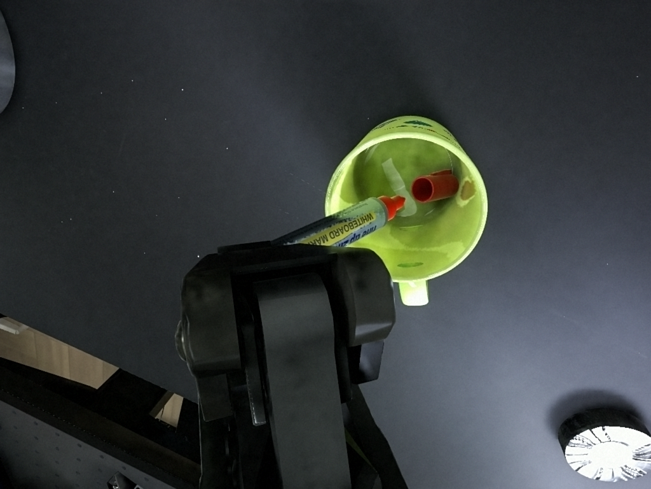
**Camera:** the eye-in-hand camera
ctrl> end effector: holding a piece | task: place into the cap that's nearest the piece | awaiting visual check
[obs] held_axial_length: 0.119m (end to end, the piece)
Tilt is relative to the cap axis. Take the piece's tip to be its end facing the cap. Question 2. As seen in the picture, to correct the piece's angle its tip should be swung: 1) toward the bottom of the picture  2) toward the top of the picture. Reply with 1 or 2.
1
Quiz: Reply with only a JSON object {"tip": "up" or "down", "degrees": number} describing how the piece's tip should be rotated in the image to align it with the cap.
{"tip": "down", "degrees": 10}
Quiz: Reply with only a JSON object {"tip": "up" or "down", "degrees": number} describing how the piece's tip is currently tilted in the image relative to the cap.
{"tip": "up", "degrees": 10}
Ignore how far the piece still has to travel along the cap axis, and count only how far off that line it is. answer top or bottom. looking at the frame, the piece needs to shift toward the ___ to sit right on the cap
top
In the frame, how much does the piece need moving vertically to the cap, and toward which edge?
3.9 mm, toward the top edge
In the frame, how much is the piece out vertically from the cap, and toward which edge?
3.9 mm, toward the bottom edge
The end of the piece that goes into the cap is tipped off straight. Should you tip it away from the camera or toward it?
away
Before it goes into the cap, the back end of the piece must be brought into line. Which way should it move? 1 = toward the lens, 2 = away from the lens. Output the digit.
1
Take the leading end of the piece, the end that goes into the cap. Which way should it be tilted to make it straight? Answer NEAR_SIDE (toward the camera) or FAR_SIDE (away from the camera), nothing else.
FAR_SIDE
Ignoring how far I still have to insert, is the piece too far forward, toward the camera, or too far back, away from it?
It's too far forward.
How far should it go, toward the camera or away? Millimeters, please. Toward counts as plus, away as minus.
-7.5 mm
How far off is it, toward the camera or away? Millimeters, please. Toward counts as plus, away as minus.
+7.5 mm
